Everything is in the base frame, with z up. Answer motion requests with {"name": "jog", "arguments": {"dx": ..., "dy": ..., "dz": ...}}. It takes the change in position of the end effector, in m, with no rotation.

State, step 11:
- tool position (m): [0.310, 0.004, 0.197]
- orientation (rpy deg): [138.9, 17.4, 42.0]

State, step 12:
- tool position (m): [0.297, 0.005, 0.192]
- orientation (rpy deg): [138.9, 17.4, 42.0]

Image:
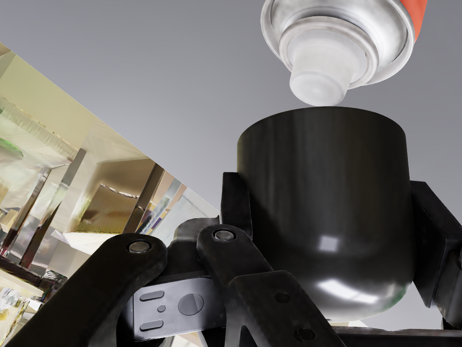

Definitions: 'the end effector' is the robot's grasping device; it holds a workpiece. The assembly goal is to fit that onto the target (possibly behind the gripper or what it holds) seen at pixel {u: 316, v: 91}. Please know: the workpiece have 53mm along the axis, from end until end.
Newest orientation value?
[138.9, 17.4, 42.0]
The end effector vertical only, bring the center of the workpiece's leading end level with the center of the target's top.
{"name": "jog", "arguments": {"dx": 0.000, "dy": 0.000, "dz": -0.013}}
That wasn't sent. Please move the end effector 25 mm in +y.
{"name": "jog", "arguments": {"dx": 0.000, "dy": 0.025, "dz": 0.000}}
